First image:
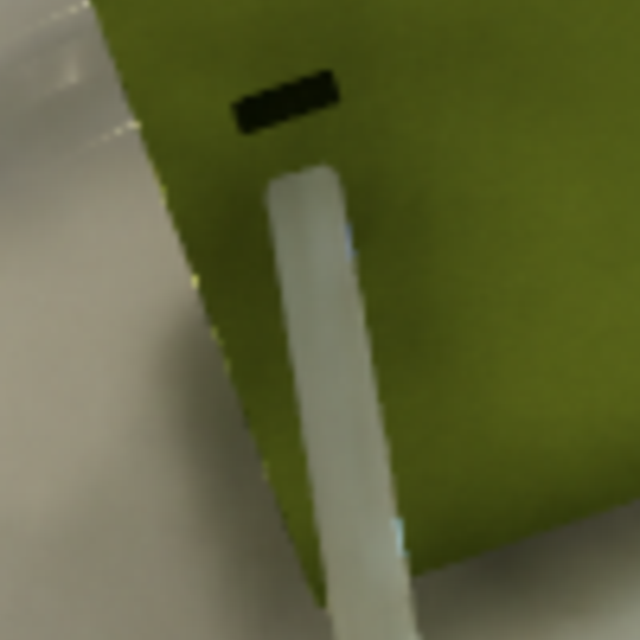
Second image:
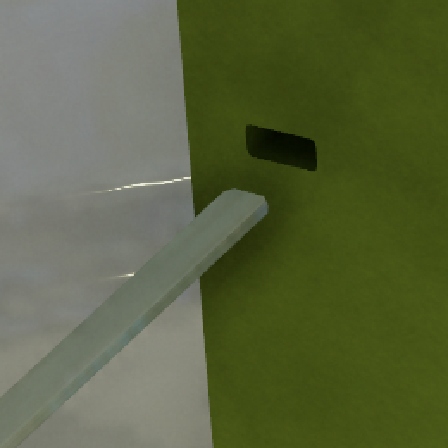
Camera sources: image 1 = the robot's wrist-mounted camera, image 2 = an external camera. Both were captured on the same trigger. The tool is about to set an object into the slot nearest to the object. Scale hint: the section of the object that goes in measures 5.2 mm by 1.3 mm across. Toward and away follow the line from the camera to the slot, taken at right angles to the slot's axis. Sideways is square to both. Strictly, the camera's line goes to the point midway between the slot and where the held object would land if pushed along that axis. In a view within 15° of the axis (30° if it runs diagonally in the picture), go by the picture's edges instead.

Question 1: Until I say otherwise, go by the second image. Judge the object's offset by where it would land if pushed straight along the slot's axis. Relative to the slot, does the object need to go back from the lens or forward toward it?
Forward toward the lens, 2.4 mm.
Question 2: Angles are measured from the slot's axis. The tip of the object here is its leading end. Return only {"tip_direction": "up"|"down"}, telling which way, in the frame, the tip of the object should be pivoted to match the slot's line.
{"tip_direction": "down"}
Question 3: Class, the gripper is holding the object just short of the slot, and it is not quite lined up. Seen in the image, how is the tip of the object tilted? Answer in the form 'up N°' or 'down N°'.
up 5°
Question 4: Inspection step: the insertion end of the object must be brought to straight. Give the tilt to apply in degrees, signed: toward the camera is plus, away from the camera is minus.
-16°
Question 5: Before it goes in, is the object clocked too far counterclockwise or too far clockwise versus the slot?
counterclockwise
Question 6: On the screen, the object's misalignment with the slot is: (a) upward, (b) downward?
(b) downward
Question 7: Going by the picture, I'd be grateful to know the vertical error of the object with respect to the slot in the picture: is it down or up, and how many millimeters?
Down, 1.8 mm
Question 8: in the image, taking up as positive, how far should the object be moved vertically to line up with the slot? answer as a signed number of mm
+1.8 mm
